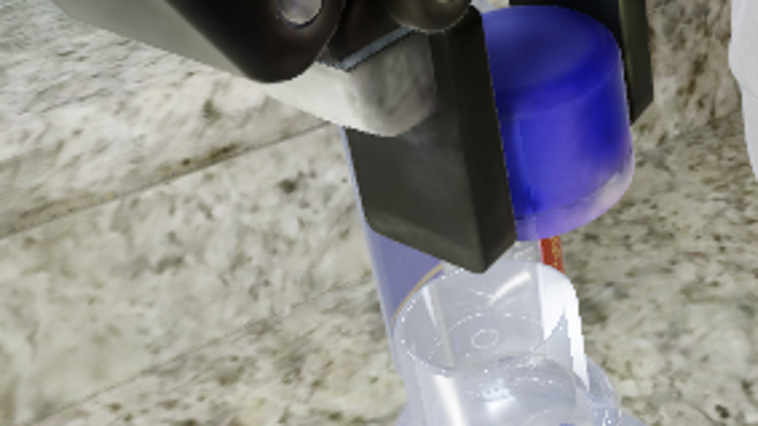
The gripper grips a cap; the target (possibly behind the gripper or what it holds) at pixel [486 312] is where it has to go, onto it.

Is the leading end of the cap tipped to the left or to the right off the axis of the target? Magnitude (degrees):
right, 1°

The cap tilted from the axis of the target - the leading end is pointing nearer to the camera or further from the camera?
further

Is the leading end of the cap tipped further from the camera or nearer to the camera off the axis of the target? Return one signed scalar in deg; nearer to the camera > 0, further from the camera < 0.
-6

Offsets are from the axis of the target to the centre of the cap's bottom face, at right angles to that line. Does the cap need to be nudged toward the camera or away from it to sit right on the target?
Toward it

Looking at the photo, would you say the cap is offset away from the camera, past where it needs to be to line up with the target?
Yes

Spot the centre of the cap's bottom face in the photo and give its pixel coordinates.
(531, 172)

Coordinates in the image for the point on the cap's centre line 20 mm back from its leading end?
(512, 57)

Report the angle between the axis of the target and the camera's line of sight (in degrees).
53°

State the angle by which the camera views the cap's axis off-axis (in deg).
53°

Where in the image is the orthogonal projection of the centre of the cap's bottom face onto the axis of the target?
(472, 238)

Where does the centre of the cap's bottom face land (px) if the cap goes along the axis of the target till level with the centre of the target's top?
(542, 241)

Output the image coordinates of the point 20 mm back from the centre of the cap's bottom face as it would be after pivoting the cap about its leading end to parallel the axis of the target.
(512, 50)

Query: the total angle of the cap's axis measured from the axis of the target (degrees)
6°
